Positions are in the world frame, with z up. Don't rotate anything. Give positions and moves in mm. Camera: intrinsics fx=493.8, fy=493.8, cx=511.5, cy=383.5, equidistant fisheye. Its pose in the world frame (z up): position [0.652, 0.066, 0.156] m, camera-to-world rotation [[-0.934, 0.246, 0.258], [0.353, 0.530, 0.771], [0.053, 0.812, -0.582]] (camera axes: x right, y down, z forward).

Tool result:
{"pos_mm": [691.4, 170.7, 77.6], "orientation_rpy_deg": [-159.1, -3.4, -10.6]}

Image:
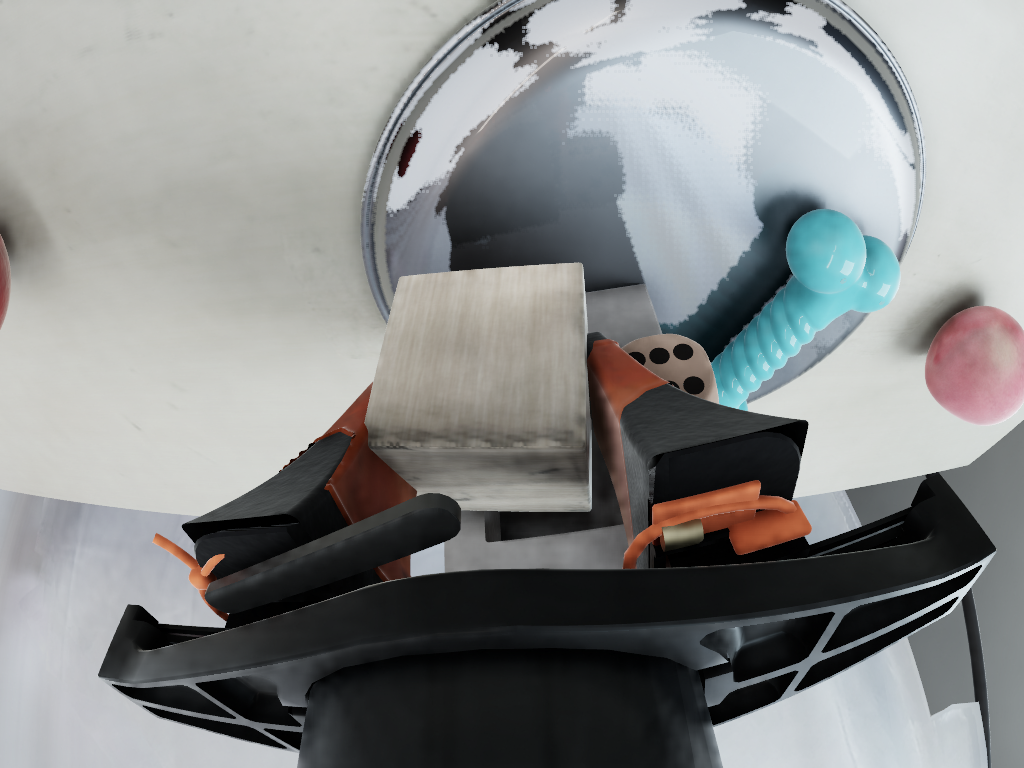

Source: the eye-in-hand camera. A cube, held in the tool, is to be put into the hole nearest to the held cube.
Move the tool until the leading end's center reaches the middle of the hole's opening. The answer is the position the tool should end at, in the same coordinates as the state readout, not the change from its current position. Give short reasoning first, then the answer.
Now at [691.4, 170.7, 77.6]
Move by [-13.8, 6.8, 5.8]
x: 691.4 - 13.8 = 677.6
y: 170.7 + 6.8 = 177.5
z: 77.6 + 5.8 = 83.4
Answer: [677.6, 177.5, 83.4]
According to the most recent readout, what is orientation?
[-159.1, -3.4, -10.6]
